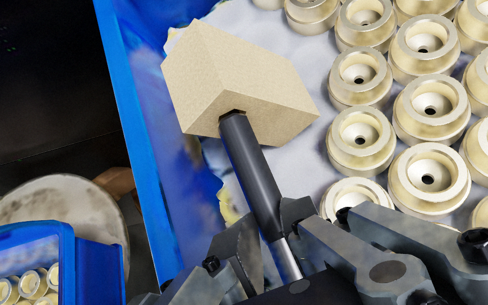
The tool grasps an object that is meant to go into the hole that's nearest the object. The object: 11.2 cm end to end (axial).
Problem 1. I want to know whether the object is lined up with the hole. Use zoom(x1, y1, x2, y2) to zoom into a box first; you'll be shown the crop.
zoom(130, 70, 300, 240)
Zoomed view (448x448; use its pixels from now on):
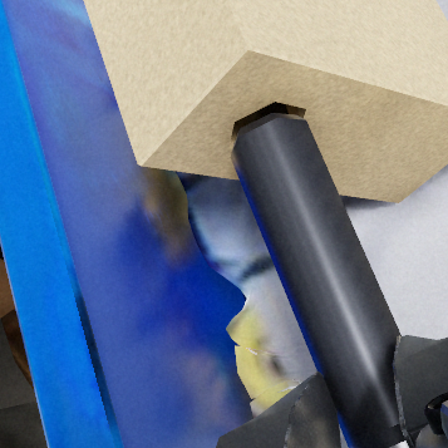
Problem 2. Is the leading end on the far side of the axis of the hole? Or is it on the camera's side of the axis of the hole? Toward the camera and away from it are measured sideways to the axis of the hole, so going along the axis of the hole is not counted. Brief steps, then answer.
Leading end at (264, 130), hole at (267, 128)
Gap along the axis ≈ 1.2 mm
Pushed straight in, it lands at (262, 125)
Its miss has a component of 5.0 px towards the camera
Scale that way ≈ 2.62 px/mm
Offset = 5.0 / 2.62 = 1.9 mm
Answer: camera's side
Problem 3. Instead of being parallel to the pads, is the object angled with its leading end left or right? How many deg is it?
left, 1 degree
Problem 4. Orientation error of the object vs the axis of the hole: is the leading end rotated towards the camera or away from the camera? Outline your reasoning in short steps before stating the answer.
If it were straight, the object would be seen about 59° from end-on
It's seen about 67° from end-on
Its tail end leans 67 - 59 = 8° away from the camera, so its leading end points towards the camera
Answer: towards
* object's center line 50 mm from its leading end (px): (362, 362)
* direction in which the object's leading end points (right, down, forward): [-0.37, -0.88, 0.30]
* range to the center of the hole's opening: 18.7 cm
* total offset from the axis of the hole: 2.0 mm
